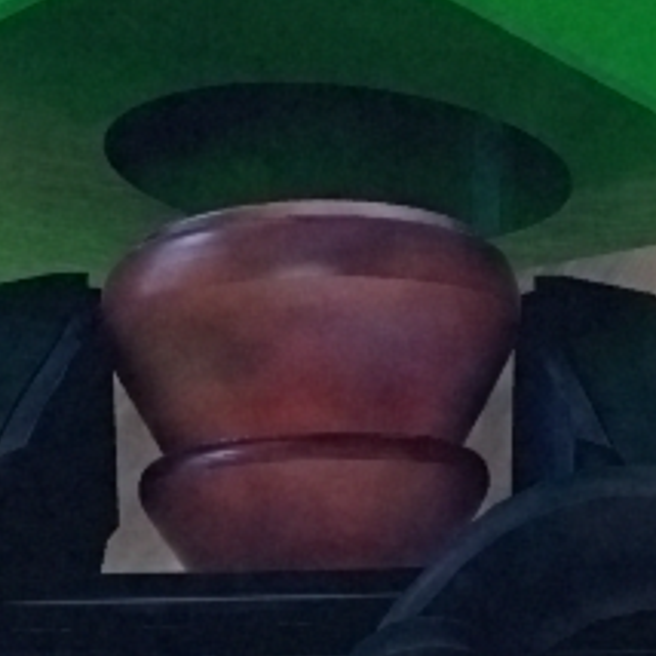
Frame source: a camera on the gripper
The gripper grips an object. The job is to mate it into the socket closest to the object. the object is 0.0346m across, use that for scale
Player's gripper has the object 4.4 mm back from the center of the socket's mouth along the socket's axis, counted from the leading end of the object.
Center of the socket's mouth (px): (338, 176)
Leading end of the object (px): (310, 253)
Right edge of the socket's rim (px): (568, 198)
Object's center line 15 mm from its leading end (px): (314, 433)
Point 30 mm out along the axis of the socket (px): (301, 561)
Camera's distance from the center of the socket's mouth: 11.8 cm
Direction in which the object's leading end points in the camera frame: [-0.04, -0.94, 0.33]
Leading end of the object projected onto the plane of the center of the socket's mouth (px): (315, 203)
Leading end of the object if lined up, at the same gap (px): (333, 228)

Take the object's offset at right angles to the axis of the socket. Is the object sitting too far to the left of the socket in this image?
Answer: Yes

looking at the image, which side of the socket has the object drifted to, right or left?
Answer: left

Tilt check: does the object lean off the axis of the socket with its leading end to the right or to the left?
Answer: Left

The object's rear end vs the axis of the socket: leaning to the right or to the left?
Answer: Right

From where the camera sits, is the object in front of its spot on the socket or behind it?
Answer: behind

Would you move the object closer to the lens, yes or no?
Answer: Yes
